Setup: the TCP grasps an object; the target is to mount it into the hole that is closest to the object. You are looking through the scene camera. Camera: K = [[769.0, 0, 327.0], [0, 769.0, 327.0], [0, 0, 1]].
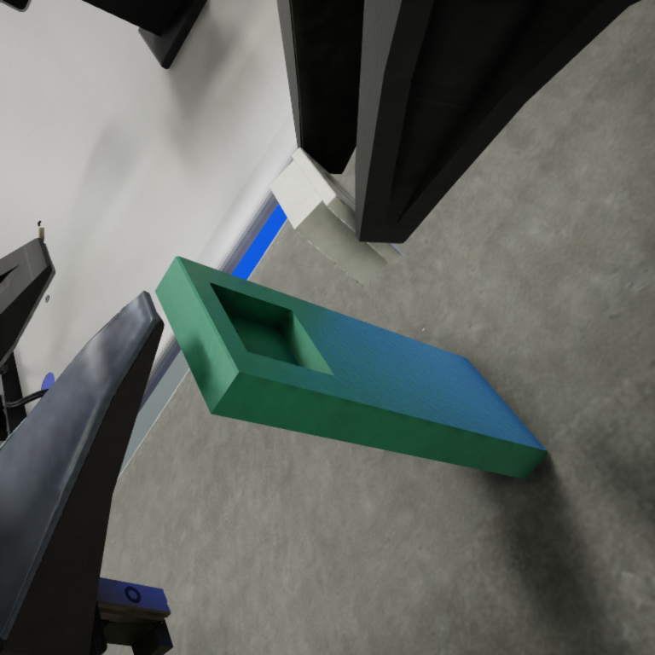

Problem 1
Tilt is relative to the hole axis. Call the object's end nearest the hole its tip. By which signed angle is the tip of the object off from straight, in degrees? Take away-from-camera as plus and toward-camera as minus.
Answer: -7°
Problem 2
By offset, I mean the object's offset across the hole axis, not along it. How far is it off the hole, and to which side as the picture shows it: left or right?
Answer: 3 mm to the left
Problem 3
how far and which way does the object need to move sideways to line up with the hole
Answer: 3 mm right
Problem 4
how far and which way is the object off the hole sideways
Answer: 3 mm left
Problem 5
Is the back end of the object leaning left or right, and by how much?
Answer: Right, 10°
